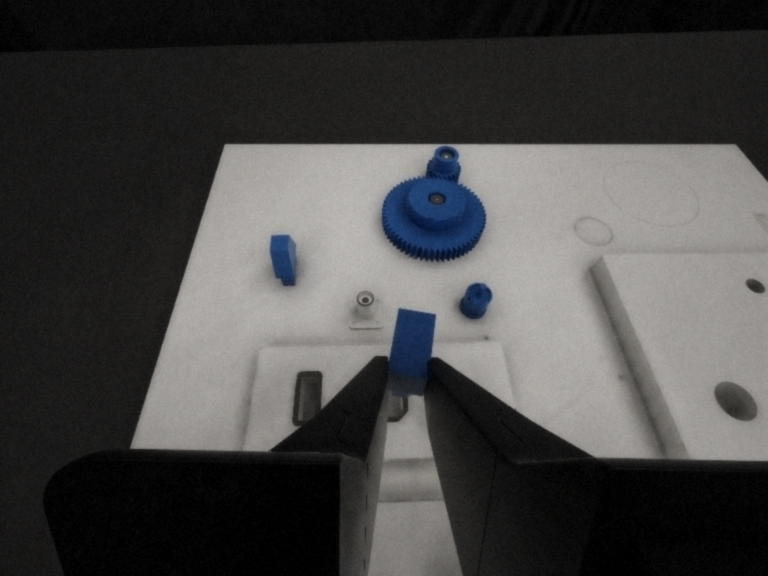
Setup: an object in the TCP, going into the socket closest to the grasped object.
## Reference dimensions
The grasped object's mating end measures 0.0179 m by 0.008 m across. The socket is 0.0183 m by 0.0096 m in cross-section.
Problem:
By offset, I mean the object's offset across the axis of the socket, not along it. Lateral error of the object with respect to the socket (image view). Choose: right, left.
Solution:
Right
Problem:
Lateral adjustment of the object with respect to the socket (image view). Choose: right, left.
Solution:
Left
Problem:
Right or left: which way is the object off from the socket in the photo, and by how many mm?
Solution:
Right, 4.4 mm
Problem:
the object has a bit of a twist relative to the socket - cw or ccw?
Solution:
cw
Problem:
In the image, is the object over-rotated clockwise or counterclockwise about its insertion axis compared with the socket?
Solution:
clockwise
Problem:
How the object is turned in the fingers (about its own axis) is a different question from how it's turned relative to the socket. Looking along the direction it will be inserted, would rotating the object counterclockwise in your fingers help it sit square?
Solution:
Yes
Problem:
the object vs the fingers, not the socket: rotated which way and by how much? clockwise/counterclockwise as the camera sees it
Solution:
clockwise, 10°
